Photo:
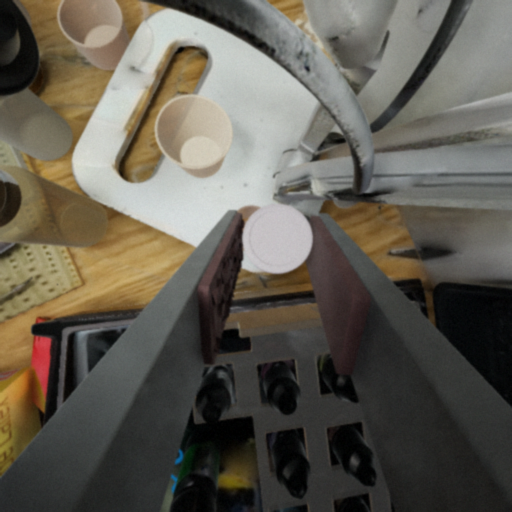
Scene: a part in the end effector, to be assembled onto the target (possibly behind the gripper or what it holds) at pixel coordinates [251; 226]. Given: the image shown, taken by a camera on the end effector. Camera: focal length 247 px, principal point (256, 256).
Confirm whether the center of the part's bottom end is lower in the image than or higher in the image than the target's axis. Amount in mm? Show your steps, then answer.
Leading end at (276, 240), target at (251, 226)
Gap along the axis ≈ 33.4 mm
Pushed straight on, it lands at (264, 246)
Its miss has a component of 19.7 px down in the image
Scale that way ≈ 2.05 px/mm
Offset = 19.7 / 2.05 = 9.6 mm
=> Lower, 9.6 mm
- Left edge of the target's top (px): (229, 226)
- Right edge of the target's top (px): (273, 227)
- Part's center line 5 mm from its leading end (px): (277, 238)
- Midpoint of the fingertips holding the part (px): (276, 237)
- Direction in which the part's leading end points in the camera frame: [0.03, 0.09, 1.00]
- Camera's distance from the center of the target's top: 12.1 cm
